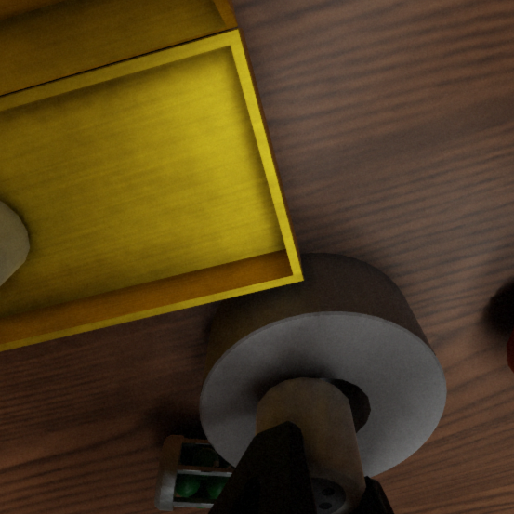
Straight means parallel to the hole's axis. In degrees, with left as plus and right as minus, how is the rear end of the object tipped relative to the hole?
+2°
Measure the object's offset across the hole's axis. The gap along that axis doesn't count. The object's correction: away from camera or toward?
Away from the camera.
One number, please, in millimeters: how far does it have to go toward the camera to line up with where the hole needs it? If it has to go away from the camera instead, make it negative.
-8 mm
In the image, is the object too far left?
Yes
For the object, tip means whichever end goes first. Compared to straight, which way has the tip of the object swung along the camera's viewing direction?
Toward the camera
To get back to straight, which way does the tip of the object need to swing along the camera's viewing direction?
Away from the camera
